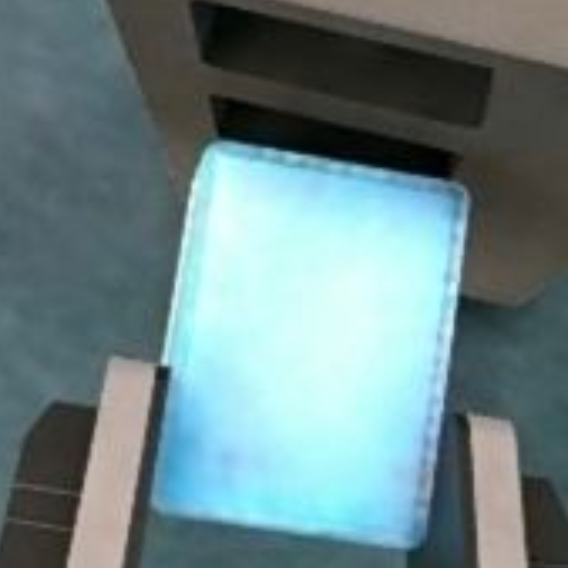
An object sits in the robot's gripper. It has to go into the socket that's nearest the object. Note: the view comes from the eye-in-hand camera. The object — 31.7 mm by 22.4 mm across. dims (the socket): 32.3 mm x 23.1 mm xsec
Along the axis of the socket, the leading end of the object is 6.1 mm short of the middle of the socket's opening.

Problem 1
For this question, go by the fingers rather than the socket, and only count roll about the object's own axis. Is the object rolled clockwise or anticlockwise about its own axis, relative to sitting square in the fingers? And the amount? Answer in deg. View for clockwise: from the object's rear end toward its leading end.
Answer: Clockwise, 1 degree

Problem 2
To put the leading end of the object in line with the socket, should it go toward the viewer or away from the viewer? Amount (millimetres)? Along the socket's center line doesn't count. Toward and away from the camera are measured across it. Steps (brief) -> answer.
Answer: Leading end at [326, 176], socket at [332, 145]
Gap along the axis ≈ 6.1 mm
Pushed straight in, it lands at [338, 130]
Its miss has a component of 15.6 px toward the viewer
Scale that way ≈ 1.86 px/mm
Offset = 15.6 / 1.86 = 8.4 mm
Answer: Away, 8.4 mm

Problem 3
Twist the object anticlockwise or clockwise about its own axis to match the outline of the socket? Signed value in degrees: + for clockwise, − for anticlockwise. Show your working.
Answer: Across its leading end, its midline runs from [201, 154] to [449, 198]
Matched to the socket, that would run from [201, 158] to [452, 195]
So it's rolled about 8° clockwise
Answer: -8

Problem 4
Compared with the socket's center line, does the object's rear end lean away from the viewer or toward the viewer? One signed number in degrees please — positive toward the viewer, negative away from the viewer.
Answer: 0

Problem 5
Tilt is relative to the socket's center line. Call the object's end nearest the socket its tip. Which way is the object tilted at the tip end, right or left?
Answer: Left

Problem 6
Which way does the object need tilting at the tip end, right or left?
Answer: Right
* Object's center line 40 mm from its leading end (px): [277, 505]
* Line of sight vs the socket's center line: 77 degrees
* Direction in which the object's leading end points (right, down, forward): [0.15, -0.97, 0.19]
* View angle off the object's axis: 78 degrees
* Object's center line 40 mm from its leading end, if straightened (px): [247, 498]
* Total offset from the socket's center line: 8.4 mm
